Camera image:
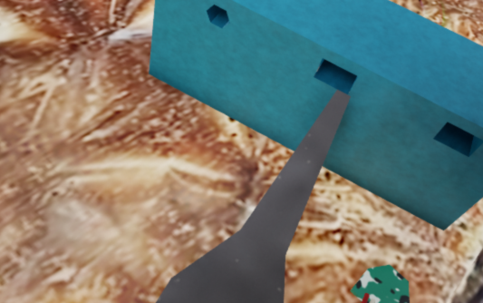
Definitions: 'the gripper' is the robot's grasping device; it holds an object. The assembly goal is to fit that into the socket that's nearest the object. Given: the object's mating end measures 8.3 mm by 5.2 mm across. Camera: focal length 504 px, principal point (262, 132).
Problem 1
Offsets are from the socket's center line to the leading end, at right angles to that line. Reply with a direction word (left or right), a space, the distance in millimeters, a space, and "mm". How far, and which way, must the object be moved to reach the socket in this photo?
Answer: left 4.2 mm
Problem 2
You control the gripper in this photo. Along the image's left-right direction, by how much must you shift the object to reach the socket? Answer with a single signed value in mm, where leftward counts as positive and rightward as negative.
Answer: +4.2 mm
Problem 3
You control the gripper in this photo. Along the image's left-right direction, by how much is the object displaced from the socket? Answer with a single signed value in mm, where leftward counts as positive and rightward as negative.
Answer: -4.2 mm
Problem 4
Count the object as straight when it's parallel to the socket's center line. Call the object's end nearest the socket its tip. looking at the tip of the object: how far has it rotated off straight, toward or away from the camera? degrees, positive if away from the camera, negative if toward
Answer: -5.1°
